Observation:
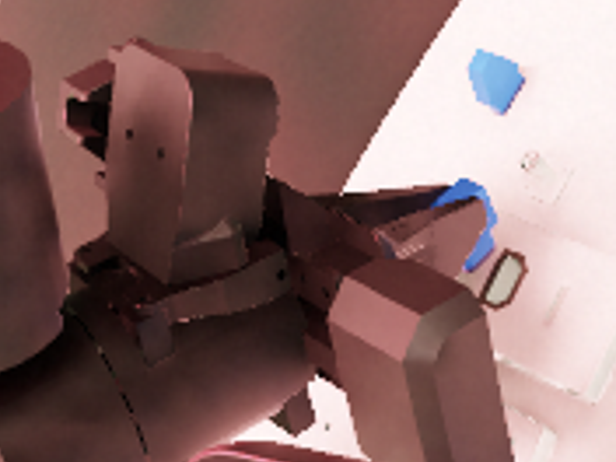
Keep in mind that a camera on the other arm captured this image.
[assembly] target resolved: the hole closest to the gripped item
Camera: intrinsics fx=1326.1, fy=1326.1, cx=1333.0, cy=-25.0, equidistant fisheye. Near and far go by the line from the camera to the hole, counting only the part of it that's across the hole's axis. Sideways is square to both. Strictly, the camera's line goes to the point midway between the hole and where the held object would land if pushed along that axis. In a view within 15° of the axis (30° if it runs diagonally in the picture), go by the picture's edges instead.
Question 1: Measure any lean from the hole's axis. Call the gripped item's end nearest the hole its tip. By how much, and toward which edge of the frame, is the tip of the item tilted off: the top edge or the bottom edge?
20° toward the bottom edge
